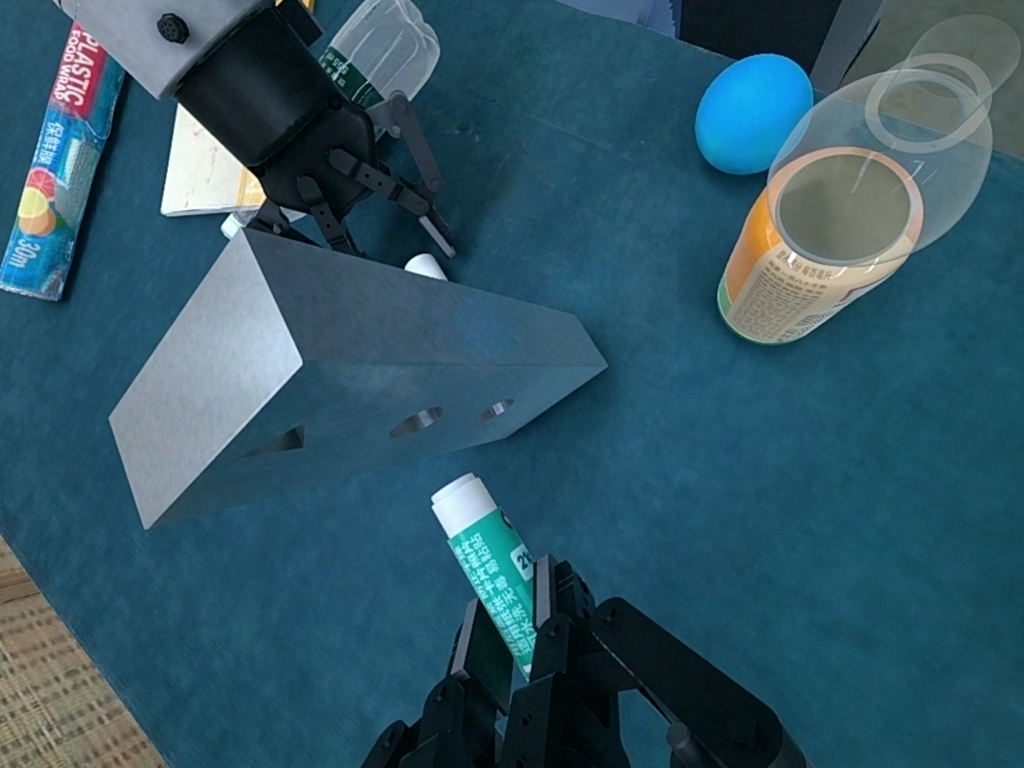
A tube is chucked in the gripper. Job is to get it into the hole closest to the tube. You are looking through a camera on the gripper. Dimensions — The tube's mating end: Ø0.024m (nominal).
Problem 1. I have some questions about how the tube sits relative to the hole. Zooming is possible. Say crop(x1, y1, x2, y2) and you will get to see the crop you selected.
crop(300, 320, 640, 660)
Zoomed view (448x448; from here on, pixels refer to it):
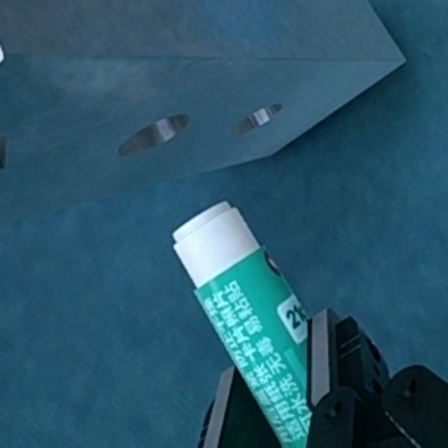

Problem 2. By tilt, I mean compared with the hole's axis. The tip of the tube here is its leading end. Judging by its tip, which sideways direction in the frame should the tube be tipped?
Right

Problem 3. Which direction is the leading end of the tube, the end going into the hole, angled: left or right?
left

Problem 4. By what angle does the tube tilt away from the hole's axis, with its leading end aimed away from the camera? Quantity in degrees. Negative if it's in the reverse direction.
-1.4
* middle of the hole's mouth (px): (154, 135)

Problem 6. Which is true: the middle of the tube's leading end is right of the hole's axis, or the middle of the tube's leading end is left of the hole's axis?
right

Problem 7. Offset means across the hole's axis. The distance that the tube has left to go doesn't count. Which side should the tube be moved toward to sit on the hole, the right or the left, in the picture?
left
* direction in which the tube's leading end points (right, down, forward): [-0.54, -0.82, 0.21]
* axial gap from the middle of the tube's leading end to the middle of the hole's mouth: 30.0 mm
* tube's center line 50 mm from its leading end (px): (289, 370)
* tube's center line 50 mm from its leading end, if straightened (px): (281, 376)
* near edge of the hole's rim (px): (149, 125)
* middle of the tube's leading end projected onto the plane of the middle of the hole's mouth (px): (156, 132)
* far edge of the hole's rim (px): (159, 144)
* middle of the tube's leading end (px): (200, 218)
